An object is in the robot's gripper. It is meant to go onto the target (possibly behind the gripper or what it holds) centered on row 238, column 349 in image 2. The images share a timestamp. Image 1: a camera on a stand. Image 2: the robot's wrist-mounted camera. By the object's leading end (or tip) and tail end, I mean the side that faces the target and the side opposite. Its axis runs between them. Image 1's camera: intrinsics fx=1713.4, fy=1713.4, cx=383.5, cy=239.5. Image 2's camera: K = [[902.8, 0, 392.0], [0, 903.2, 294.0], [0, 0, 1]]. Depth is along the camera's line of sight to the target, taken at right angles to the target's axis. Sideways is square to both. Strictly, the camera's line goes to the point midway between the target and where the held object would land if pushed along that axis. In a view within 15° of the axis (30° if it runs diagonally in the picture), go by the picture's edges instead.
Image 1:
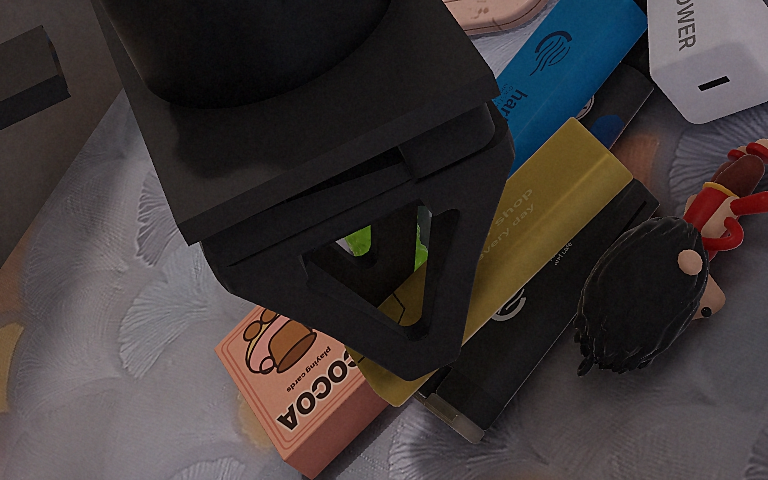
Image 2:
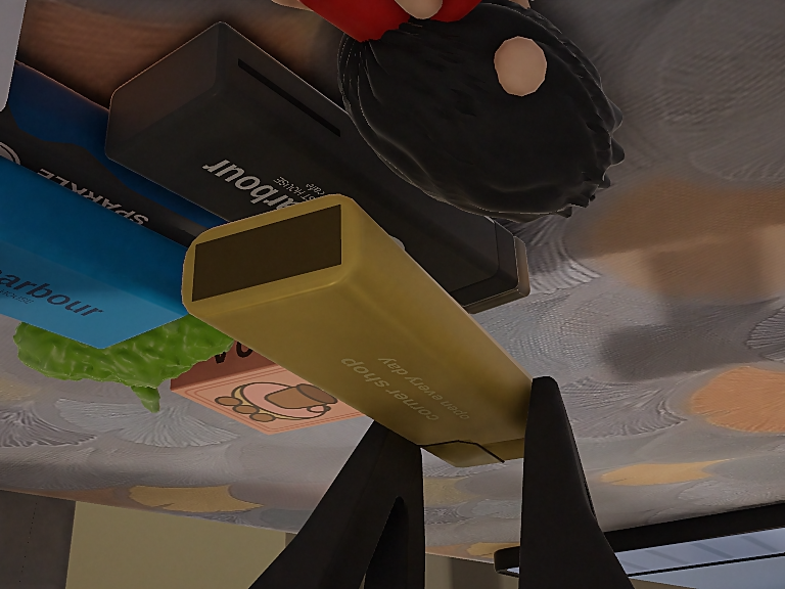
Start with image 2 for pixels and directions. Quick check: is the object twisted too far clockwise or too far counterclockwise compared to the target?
clockwise
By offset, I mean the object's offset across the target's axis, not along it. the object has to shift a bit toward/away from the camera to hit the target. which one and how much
away, 4 mm
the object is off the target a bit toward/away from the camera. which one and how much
toward, 4 mm
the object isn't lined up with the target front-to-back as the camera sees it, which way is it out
forward, toward the camera
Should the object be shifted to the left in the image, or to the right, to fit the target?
It should be shifted to the left.
